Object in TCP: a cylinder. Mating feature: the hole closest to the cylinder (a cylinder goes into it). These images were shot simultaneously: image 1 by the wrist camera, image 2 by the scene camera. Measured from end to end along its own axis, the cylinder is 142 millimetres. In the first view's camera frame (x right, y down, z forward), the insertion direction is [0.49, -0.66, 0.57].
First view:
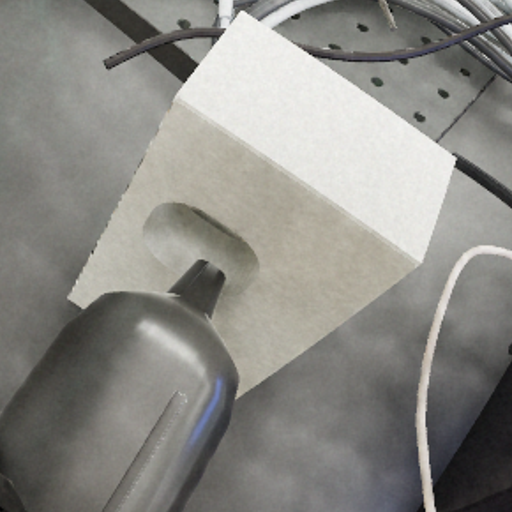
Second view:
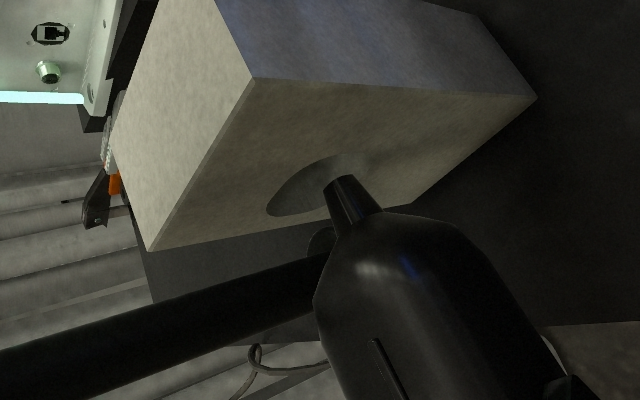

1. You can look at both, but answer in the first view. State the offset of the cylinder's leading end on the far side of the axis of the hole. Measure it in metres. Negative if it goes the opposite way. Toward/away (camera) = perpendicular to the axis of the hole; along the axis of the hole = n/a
0.002
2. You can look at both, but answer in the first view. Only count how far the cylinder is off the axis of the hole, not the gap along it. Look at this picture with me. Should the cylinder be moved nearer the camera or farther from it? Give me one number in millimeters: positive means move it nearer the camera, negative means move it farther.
+2 mm
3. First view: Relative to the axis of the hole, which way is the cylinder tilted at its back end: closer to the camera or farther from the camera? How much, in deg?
Farther, 1°
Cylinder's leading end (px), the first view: (208, 272)
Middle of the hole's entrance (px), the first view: (199, 251)
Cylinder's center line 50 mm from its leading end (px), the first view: (111, 429)
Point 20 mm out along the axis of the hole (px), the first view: (163, 308)
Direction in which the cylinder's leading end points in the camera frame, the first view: [0.50, -0.67, 0.55]
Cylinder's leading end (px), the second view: (338, 183)
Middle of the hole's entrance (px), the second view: (320, 186)
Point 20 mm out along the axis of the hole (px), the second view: (350, 246)
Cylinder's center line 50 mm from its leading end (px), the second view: (429, 349)
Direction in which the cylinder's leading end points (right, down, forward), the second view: [-0.44, -0.84, 0.32]
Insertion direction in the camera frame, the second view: [-0.43, -0.84, 0.34]
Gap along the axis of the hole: 0.003 m
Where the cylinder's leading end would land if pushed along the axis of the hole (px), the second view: (334, 175)
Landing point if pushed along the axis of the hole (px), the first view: (213, 265)
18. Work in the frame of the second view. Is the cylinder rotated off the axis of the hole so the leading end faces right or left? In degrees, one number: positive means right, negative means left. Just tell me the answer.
-1
